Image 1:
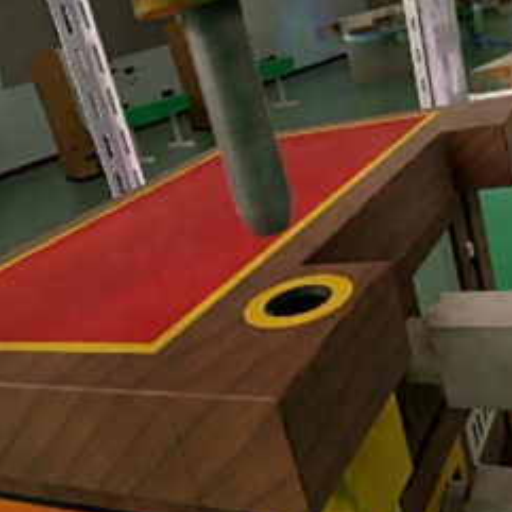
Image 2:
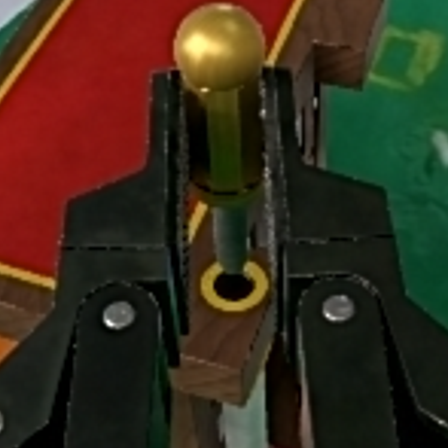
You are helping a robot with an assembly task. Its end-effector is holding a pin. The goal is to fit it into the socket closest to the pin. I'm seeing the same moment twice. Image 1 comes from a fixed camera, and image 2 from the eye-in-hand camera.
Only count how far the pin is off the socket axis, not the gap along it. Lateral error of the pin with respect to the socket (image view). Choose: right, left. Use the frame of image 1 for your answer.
Left
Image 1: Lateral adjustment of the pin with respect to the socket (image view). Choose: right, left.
Right
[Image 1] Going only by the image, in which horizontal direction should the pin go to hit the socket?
Rightward
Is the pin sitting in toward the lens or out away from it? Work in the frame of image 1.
in
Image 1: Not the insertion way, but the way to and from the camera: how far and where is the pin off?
3.2 mm too close to the camera
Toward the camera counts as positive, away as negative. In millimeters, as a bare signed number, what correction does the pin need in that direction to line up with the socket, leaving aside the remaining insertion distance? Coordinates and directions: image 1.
-3.2
